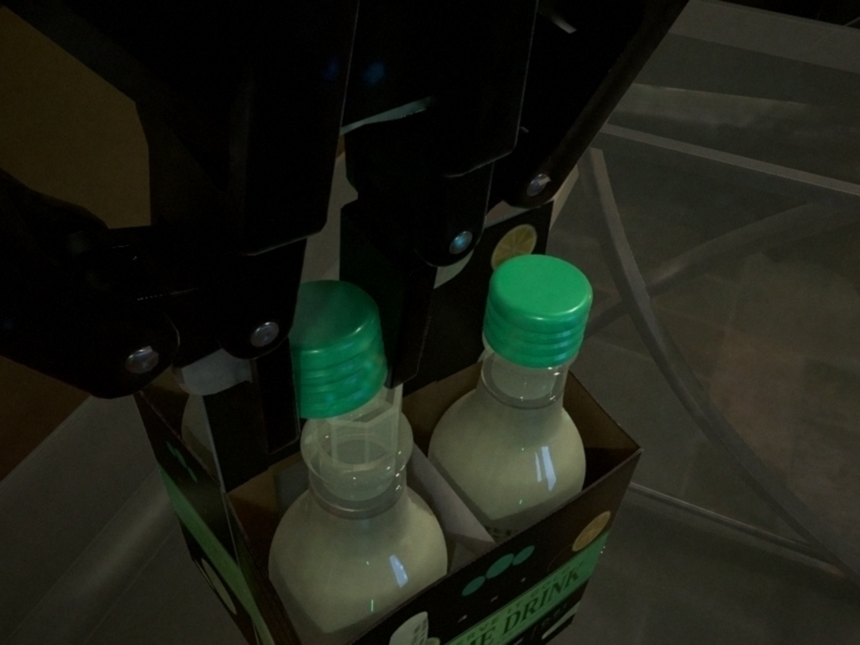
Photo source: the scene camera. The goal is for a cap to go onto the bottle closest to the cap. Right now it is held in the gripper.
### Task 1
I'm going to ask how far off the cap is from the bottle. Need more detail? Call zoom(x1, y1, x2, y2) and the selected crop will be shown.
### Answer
zoom(190, 230, 450, 490)
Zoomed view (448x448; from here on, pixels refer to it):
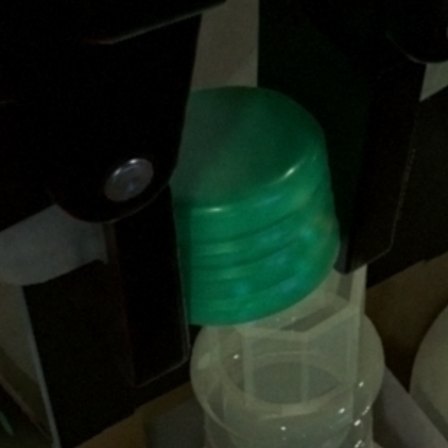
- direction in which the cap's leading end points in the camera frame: [0.08, 0.82, 0.57]
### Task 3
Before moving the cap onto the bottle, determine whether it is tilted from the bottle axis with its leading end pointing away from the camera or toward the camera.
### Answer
toward
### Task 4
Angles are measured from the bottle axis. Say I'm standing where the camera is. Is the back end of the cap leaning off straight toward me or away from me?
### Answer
Away
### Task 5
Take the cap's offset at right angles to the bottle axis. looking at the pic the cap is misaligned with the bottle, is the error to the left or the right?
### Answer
to the left
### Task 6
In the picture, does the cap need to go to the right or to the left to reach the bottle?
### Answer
It needs to go to the right.
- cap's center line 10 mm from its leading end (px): (222, 192)
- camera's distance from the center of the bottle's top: 16.5 cm
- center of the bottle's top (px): (286, 278)
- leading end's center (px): (235, 258)
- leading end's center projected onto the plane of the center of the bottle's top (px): (236, 279)
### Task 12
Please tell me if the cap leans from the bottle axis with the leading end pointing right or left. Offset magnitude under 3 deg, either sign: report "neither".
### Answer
right
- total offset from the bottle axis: 6 mm
